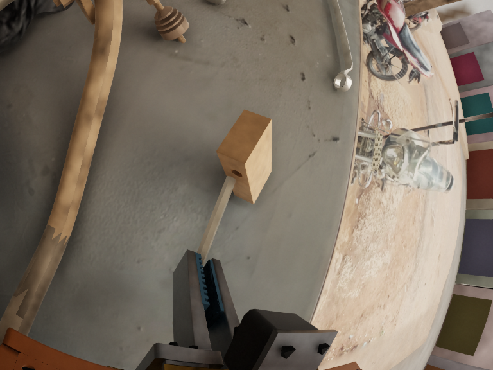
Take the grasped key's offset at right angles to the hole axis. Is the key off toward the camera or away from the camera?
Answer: away from the camera
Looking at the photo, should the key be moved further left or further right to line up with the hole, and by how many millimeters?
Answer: Further right, 1.1 mm
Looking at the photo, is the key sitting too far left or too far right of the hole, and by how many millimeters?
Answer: Too far left, 1.1 mm
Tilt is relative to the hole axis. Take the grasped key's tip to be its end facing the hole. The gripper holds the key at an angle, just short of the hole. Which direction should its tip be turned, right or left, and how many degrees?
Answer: Right, 9.0 degrees
